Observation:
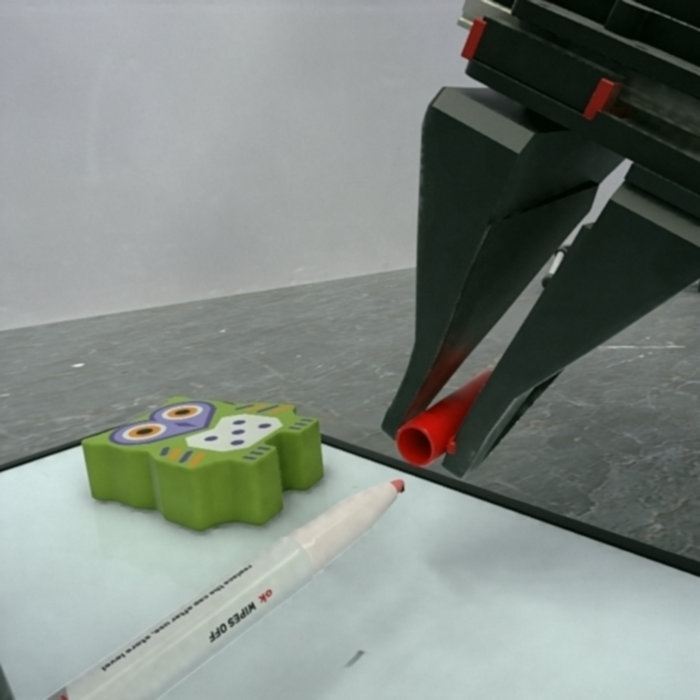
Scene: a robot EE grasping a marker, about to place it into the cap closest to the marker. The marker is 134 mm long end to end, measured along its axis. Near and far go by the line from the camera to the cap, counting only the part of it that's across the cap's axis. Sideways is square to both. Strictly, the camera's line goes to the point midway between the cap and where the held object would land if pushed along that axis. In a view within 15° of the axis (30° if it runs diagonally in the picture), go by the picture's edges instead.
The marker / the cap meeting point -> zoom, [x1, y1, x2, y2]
[290, 400, 470, 580]
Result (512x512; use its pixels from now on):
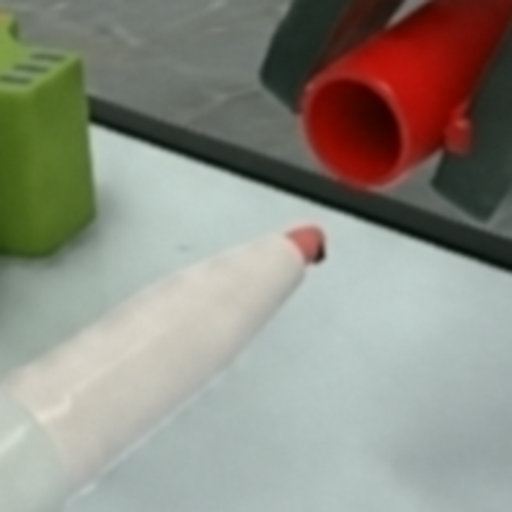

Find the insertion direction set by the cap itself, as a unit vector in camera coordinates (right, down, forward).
[0.59, -0.28, 0.76]

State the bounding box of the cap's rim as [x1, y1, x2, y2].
[309, 78, 402, 180]

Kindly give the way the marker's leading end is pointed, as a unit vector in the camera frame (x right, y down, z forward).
[0.67, -0.33, 0.67]

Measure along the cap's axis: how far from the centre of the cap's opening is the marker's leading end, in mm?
10.2 mm

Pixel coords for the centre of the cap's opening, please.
(355, 129)

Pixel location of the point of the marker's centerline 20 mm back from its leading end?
(145, 362)

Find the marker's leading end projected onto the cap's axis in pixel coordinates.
(284, 179)

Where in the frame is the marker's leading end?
(320, 234)

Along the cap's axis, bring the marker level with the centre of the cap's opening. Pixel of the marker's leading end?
(389, 181)

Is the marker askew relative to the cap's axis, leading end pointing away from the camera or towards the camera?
towards
